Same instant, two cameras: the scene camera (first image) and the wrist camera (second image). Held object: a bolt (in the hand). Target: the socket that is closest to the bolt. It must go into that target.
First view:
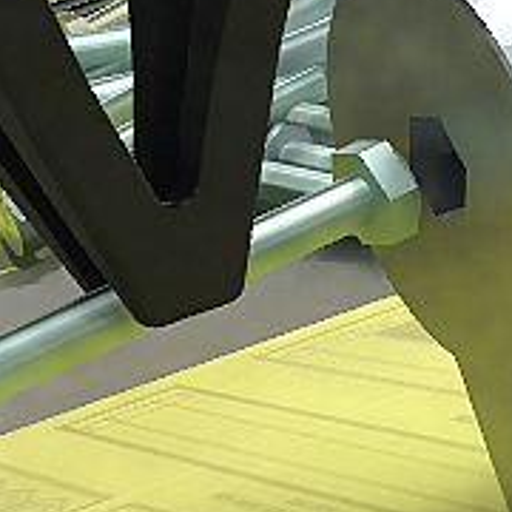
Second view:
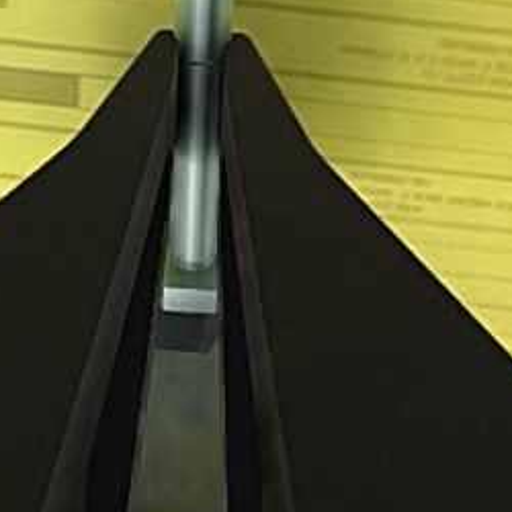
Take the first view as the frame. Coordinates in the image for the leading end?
(393, 184)

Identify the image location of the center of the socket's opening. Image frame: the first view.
(437, 167)

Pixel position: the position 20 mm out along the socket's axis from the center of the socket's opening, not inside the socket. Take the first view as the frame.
(307, 212)

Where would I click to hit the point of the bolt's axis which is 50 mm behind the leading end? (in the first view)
(76, 331)

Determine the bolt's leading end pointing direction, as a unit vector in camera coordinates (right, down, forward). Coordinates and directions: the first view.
[0.84, -0.36, 0.40]

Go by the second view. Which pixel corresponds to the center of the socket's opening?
(184, 306)

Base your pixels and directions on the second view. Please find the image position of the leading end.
(191, 277)

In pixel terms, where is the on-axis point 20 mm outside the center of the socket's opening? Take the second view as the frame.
(195, 217)

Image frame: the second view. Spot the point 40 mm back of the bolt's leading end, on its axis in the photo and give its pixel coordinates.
(201, 58)

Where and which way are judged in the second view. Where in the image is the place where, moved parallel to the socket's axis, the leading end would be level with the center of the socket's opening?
(188, 304)

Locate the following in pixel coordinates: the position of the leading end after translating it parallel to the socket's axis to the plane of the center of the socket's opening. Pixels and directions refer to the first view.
(435, 169)

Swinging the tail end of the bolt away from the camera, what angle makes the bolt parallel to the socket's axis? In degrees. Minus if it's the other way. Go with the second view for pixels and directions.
-5

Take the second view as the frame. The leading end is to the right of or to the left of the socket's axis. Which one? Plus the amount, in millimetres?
right, 0.6 mm
